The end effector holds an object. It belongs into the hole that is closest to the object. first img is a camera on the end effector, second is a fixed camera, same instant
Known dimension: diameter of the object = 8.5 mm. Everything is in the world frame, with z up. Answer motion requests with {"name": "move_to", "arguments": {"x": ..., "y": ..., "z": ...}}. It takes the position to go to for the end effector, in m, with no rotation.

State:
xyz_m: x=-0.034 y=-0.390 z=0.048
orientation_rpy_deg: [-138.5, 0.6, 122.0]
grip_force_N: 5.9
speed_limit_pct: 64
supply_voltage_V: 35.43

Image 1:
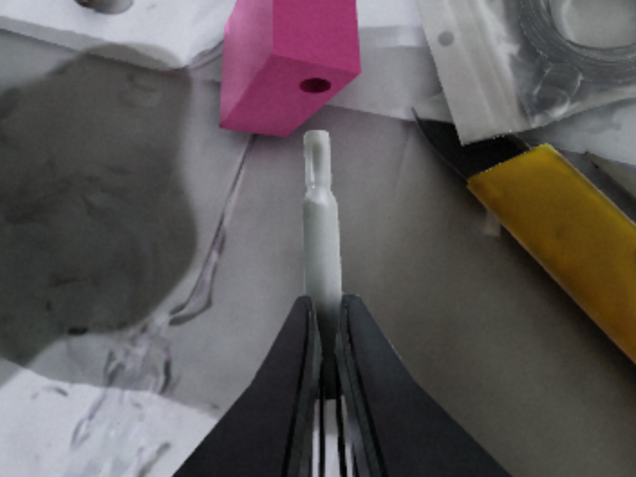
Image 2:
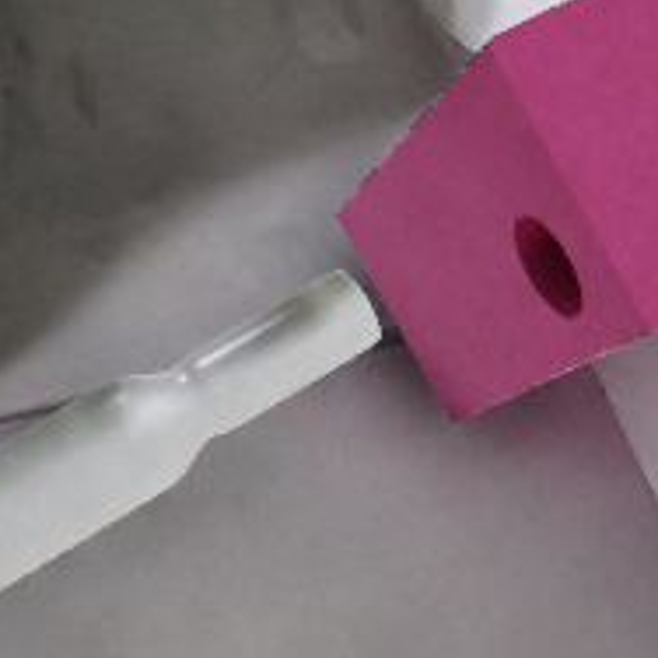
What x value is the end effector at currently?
-0.034 m

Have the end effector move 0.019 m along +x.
{"name": "move_to", "arguments": {"x": -0.015, "y": -0.390, "z": 0.048}}
